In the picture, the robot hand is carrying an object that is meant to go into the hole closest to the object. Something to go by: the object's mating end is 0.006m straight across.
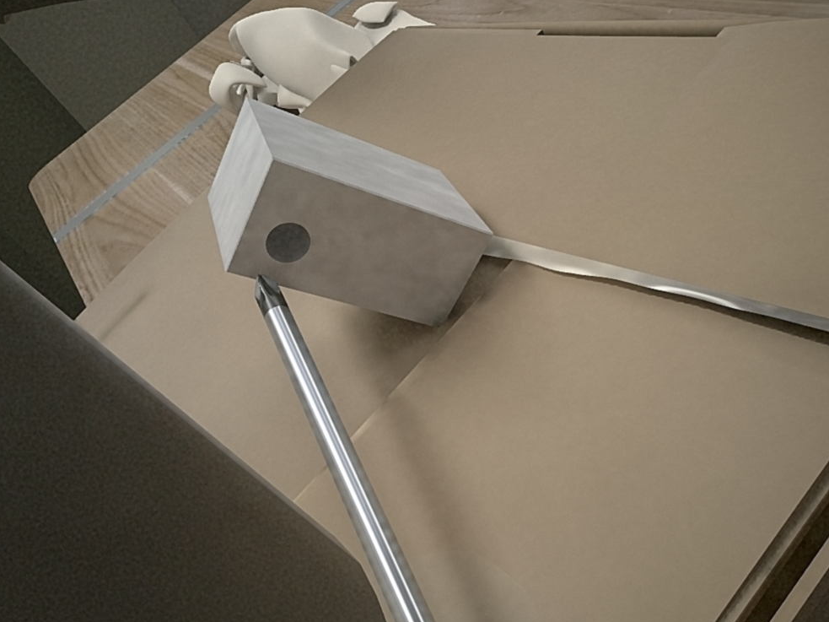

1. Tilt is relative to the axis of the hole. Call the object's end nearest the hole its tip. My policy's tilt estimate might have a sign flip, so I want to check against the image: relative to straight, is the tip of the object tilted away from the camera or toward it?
The tip is tilted toward the camera.

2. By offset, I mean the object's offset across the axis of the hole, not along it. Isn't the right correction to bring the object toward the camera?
Yes

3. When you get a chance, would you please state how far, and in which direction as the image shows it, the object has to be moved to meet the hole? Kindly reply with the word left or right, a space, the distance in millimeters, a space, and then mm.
right 8.7 mm

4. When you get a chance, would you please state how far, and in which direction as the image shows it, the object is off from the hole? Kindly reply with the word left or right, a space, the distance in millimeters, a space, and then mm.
left 8.7 mm

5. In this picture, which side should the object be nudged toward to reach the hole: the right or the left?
It should be nudged toward the right.

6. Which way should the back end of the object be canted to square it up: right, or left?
It should be canted left.

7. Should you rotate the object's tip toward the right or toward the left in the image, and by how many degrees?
Toward the right, 4°

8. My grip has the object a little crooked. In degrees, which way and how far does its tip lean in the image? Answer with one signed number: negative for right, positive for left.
4°
